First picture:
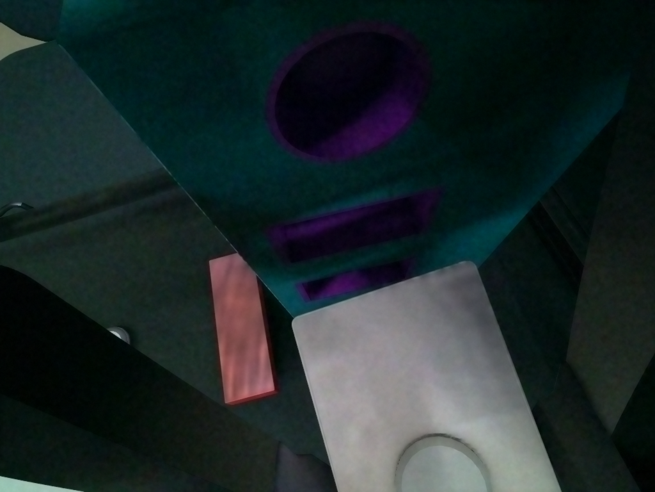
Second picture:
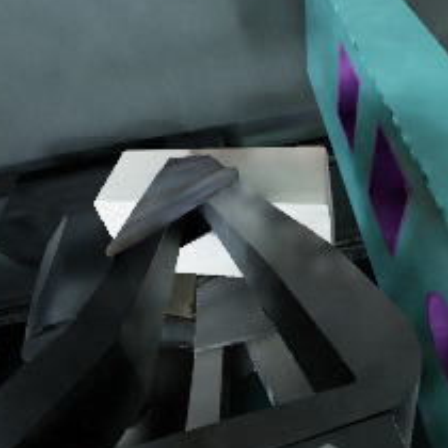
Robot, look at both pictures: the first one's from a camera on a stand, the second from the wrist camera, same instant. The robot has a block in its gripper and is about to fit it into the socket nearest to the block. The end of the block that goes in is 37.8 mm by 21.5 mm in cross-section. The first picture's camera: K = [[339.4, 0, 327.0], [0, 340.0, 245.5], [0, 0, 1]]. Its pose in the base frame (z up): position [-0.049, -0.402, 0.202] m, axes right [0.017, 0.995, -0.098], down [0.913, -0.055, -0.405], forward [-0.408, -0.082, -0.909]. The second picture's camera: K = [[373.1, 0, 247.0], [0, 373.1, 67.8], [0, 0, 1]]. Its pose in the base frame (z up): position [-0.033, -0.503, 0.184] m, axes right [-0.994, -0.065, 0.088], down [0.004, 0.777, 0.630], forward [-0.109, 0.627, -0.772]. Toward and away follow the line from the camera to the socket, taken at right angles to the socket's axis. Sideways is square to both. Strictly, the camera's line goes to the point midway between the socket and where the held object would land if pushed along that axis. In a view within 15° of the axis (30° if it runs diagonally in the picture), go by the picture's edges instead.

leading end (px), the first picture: (380, 287)
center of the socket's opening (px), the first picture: (354, 231)
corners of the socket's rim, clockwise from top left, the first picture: (272, 228), (435, 190), (420, 233), (290, 263)
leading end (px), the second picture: (333, 216)
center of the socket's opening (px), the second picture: (385, 192)
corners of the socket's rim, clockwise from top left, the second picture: (378, 124), (409, 189), (391, 255), (368, 193)
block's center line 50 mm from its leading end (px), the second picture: (181, 210)
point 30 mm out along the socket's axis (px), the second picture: (290, 206)
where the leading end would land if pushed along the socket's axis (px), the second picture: (389, 207)
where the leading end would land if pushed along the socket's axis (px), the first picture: (361, 221)
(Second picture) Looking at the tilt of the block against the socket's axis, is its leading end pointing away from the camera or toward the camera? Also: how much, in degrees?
toward, 9°
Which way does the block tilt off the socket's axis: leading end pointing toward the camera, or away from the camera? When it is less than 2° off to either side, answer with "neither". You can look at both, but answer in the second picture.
toward
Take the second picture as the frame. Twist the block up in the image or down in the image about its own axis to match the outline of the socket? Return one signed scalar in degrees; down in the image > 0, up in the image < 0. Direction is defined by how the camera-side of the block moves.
8
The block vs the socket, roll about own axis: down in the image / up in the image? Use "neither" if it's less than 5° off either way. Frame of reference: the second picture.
up
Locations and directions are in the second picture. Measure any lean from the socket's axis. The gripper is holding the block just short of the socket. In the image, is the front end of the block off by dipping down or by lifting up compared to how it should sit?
down
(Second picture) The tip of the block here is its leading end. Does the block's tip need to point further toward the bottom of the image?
No
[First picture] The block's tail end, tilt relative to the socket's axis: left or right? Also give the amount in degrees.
right, 1°
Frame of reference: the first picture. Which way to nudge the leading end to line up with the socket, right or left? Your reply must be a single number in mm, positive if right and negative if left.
-2.3
